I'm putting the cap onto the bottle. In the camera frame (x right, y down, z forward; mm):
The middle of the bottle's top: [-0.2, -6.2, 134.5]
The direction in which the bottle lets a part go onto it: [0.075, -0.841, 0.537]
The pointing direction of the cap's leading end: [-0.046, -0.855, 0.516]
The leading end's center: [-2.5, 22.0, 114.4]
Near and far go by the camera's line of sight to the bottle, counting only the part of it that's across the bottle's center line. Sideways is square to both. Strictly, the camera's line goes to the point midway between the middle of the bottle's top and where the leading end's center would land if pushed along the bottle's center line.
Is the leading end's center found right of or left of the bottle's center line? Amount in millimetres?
Right, 0.2 mm
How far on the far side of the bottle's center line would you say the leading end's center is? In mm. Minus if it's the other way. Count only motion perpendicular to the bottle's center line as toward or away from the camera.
-1.8
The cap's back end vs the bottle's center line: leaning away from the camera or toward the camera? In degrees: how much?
Away, 1°
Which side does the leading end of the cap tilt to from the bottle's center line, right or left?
Left
